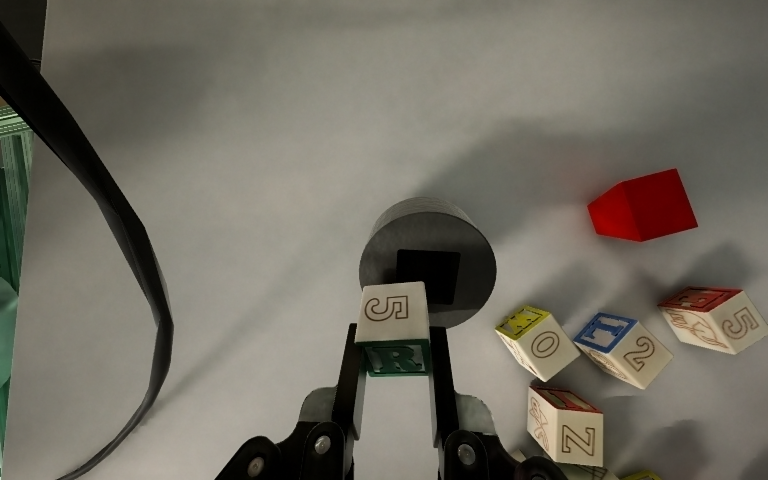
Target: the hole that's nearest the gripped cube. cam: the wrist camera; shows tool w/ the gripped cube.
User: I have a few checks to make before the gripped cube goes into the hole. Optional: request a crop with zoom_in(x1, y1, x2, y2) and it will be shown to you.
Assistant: zoom_in(280, 190, 500, 410)
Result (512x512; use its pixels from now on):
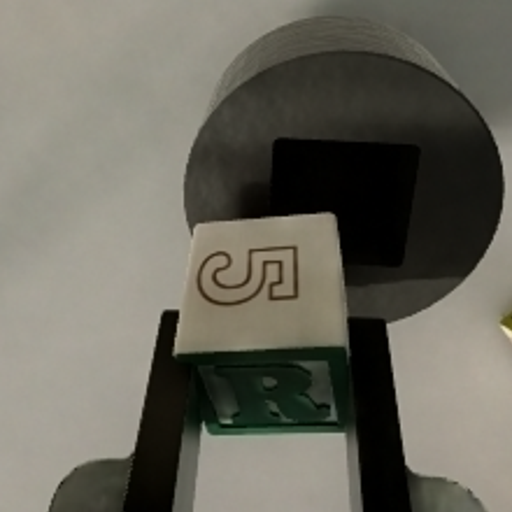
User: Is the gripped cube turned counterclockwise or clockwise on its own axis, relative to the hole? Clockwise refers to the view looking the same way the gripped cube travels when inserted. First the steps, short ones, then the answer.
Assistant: Across its leading end, its midline runs from (207, 267) to (341, 257)
Matched to the hole, that would run from (205, 259) to (341, 266)
So it's rolled about 11° counterclockwise
=> Counterclockwise
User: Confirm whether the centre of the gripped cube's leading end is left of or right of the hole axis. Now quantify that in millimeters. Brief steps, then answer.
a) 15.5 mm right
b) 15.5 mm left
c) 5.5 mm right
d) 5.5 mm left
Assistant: Leading end at (273, 262), hole at (340, 204)
Gap along the axis ≈ 6.9 mm
Pushed straight in, it lands at (274, 245)
Its miss has a component of 67.8 px left
Scale that way ≈ 4.37 px/mm
Offset = 67.8 / 4.37 = 15.5 mm
=> b
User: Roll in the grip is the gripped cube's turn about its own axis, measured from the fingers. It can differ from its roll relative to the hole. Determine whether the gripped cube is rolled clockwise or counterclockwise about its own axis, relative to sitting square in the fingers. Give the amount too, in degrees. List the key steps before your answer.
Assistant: Across its leading end, its midline runs from (207, 267) to (341, 257)
Square in the fingers, that would run from (205, 261) to (341, 264)
So it's rolled about 8° counterclockwise
=> Counterclockwise, 8 degrees
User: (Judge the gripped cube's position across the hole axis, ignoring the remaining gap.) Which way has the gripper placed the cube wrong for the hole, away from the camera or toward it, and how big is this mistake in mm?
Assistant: Away from the camera, 10.2 mm.
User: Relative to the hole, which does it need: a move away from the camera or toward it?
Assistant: toward
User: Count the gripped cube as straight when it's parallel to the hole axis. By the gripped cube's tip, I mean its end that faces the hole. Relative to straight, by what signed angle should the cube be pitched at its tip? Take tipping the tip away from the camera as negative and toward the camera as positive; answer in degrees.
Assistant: -15°
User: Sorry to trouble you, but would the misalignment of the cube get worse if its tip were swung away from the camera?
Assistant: No
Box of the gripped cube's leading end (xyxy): [191, 209, 347, 307]
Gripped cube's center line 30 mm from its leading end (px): (269, 392)
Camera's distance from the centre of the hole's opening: 13.7 cm
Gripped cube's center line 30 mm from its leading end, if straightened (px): (268, 363)
